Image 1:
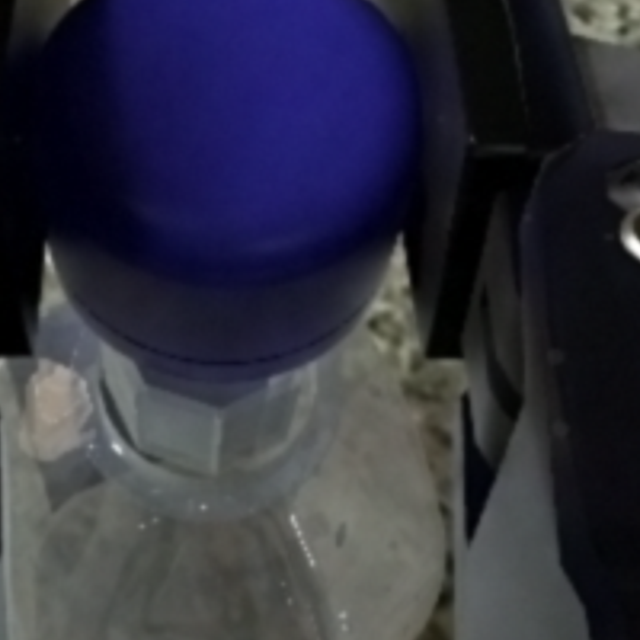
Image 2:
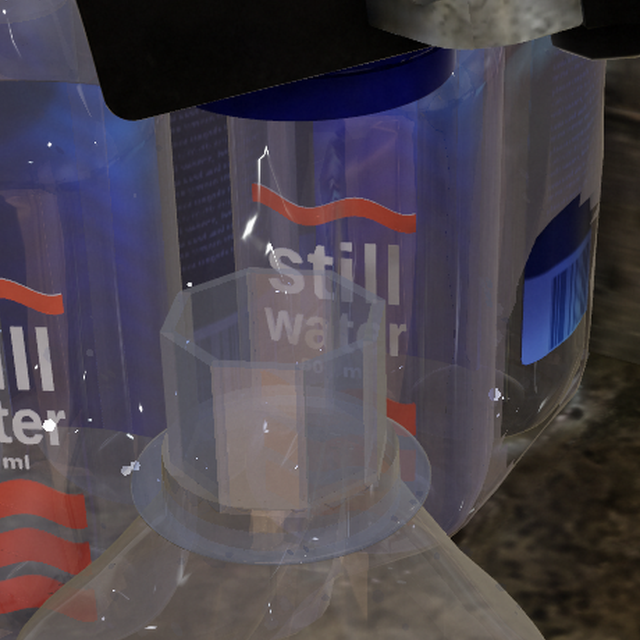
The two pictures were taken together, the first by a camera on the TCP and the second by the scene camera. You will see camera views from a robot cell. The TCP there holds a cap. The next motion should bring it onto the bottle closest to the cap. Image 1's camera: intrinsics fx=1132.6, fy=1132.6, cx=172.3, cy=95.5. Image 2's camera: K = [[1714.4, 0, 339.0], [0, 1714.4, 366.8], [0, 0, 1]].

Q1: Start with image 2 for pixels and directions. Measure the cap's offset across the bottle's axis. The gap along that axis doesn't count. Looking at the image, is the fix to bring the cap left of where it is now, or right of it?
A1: The fix is to bring it left.
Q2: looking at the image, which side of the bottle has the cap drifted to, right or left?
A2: right
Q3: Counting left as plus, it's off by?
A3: -3.8 mm
